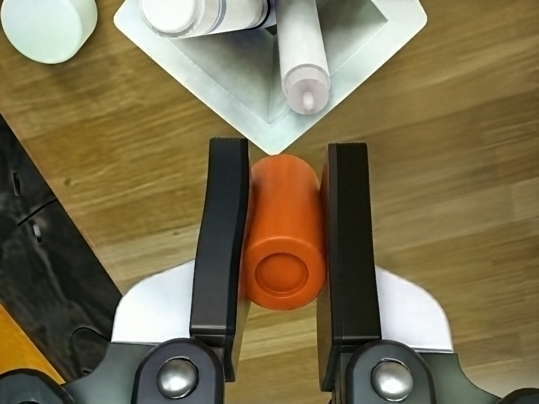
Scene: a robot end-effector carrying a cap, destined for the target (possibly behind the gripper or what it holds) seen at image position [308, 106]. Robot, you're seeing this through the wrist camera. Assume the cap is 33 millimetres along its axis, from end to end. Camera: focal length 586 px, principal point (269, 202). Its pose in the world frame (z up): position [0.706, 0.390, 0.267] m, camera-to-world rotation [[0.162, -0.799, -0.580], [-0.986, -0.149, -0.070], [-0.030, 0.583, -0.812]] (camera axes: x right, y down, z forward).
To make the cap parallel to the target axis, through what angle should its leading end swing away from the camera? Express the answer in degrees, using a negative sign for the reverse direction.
-9
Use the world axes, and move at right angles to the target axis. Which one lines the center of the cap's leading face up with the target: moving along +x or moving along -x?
-x
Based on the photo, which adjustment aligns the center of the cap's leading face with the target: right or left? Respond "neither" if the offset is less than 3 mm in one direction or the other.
Right
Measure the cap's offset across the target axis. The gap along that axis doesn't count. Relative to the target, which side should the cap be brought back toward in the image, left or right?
Right
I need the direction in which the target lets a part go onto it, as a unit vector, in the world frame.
[0.00, 0.00, -1.00]
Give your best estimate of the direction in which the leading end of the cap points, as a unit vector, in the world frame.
[-0.16, -0.01, -0.99]
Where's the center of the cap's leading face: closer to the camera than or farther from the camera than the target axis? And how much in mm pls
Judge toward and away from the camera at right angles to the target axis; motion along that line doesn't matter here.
Closer, 4.2 mm
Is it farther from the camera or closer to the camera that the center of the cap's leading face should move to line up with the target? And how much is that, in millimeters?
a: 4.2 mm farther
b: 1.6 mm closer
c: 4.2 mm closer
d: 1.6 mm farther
a
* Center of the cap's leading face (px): (281, 188)
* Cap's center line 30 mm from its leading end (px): (281, 266)
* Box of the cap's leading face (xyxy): [244, 153, 319, 221]
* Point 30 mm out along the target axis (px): (311, 163)
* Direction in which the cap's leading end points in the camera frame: [0.02, -0.45, 0.89]
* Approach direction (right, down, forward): [0.03, -0.58, 0.81]
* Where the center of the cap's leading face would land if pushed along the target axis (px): (283, 93)
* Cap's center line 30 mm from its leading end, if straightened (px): (279, 288)
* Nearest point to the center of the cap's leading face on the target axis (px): (314, 204)
